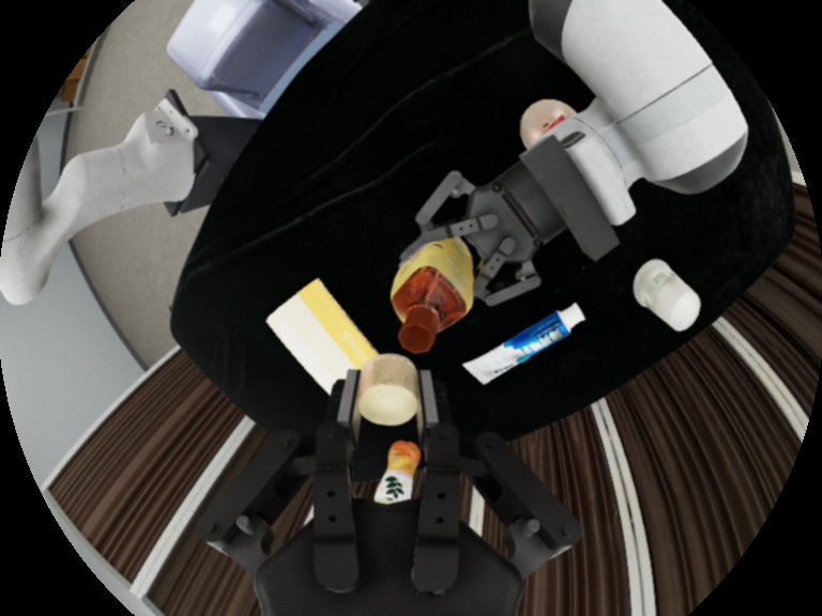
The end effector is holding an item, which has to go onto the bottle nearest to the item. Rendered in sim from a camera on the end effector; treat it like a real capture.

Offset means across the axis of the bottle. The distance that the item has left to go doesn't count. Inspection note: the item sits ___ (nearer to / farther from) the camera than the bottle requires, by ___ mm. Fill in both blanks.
Farther from, 2.6 mm

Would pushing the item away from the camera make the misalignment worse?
Yes

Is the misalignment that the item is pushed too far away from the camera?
Yes

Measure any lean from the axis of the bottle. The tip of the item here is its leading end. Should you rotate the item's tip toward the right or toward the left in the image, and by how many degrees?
Toward the right, 13°

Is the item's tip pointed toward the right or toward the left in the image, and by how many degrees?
Toward the left, 13°

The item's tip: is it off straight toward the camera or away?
Away, by 6°.

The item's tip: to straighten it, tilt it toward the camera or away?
Toward, by 6°.

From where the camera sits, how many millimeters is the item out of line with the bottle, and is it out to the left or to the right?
8.0 mm, to the left
